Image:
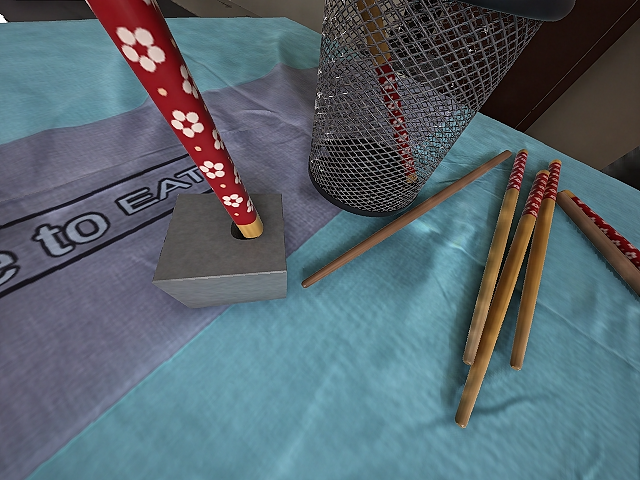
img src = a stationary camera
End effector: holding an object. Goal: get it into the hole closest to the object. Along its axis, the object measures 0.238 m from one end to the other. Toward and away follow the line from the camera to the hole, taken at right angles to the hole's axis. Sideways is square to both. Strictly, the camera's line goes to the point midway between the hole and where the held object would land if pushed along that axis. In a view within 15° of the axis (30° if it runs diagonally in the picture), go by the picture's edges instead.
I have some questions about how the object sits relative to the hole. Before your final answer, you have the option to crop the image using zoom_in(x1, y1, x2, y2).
zoom_in(200, 170, 300, 270)
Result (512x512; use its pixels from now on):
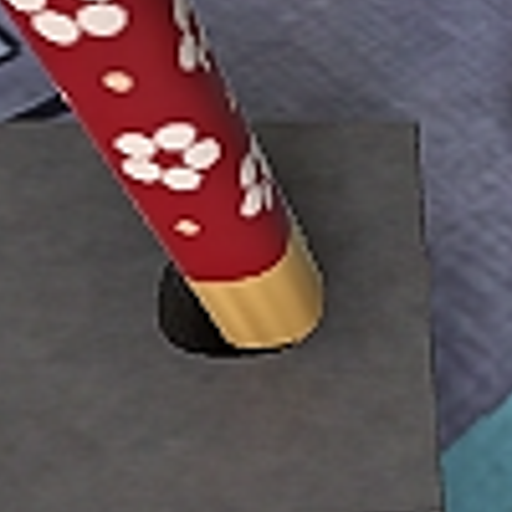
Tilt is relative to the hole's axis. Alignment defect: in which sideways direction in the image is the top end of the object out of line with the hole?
Left
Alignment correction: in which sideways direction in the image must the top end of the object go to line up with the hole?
Right
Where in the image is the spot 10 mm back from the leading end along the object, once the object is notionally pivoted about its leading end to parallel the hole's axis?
[258, 225]
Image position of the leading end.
[276, 312]
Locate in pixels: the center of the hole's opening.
[239, 292]
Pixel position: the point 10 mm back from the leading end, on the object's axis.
[228, 228]
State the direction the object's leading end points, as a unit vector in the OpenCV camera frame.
[0.04, 0.52, 0.85]
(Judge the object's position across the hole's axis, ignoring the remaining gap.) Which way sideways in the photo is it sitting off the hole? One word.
right
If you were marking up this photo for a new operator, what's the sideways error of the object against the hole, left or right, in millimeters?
Right, 2.3 mm
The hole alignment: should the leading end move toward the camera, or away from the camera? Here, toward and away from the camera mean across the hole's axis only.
Away
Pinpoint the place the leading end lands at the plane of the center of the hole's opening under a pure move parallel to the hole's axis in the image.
[279, 322]
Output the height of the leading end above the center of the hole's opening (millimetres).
1.4
